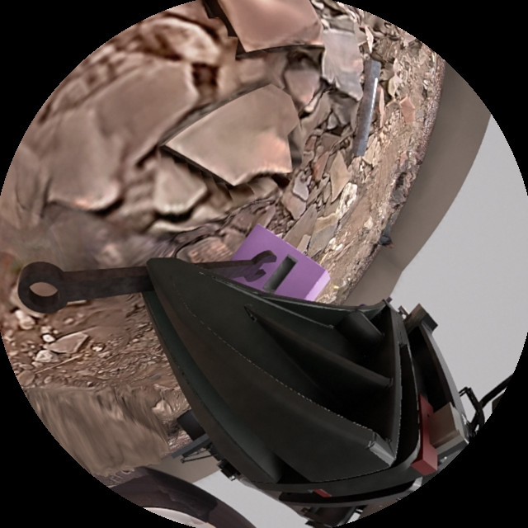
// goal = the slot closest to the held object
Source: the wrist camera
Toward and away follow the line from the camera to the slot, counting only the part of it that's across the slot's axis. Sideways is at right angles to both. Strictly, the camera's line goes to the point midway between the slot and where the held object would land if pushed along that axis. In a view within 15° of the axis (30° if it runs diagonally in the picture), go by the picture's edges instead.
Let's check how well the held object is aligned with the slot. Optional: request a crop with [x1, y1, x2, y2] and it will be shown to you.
[190, 170, 330, 310]
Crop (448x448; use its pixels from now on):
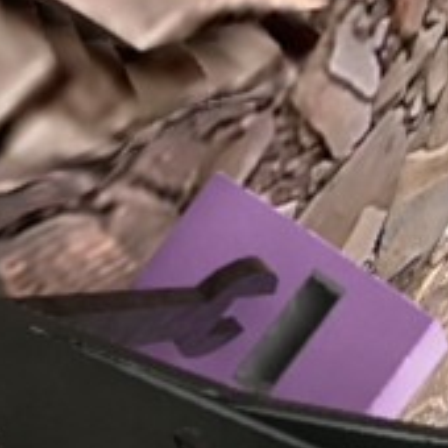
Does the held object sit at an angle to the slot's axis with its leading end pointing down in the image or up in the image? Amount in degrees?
up, 19°
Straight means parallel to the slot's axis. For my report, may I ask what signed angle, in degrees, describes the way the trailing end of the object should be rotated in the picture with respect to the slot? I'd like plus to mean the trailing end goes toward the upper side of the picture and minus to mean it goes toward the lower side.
+19°
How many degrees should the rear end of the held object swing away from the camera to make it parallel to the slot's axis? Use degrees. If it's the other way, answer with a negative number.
-1
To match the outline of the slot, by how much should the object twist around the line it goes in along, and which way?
Anticlockwise, 11°.
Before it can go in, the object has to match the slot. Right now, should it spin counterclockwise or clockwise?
counterclockwise
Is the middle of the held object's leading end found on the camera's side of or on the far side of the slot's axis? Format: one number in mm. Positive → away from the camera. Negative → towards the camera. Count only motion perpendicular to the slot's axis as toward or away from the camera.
3.6
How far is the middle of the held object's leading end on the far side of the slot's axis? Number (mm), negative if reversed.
3.6
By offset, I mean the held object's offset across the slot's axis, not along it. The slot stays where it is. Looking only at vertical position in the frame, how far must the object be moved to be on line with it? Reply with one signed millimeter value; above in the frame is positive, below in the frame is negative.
-1.7 mm
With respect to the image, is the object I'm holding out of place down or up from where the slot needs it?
up
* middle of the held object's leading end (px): [253, 305]
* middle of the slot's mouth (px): [288, 335]
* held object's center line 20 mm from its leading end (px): [191, 312]
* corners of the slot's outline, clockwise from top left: [311, 274], [341, 295], [264, 396], [236, 372]
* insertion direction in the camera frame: [0.40, 0.23, 0.89]
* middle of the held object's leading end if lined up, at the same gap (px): [263, 321]
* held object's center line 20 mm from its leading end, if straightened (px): [209, 279]
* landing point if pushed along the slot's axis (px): [279, 321]
